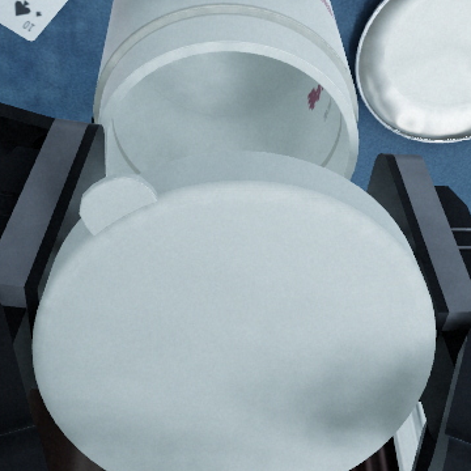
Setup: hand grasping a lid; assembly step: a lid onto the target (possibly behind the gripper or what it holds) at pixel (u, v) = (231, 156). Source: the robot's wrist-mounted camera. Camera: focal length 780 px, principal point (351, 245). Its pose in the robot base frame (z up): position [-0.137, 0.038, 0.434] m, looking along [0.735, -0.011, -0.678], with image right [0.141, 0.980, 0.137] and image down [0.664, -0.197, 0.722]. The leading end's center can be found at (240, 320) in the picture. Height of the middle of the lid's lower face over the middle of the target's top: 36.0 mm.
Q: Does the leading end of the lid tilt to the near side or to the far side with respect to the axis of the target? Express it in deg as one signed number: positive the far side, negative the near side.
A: 16
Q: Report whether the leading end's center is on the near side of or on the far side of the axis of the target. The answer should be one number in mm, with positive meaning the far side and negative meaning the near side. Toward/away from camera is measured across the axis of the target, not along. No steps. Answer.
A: 1
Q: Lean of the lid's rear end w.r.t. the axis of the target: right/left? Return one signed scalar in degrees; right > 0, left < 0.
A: 0
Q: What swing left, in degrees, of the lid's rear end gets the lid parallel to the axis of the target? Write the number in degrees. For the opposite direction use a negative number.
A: 0
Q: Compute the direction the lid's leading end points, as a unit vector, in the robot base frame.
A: [0.27, -0.05, -0.96]
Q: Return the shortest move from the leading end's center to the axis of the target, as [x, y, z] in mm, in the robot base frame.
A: [-0.6, -0.1, 0.0]
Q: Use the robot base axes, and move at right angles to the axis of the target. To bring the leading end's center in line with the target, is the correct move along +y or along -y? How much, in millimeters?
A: 0 mm
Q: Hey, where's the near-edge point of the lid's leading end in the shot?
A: (232, 149)
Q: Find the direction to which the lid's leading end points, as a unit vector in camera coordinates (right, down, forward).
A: [-0.15, -0.50, 0.85]
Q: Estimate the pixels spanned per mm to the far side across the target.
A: 4.4
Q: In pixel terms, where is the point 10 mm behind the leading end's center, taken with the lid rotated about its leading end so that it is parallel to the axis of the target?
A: (243, 378)
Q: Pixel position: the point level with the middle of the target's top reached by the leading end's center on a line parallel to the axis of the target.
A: (232, 158)
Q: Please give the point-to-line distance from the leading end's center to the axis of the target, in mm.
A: 1 mm
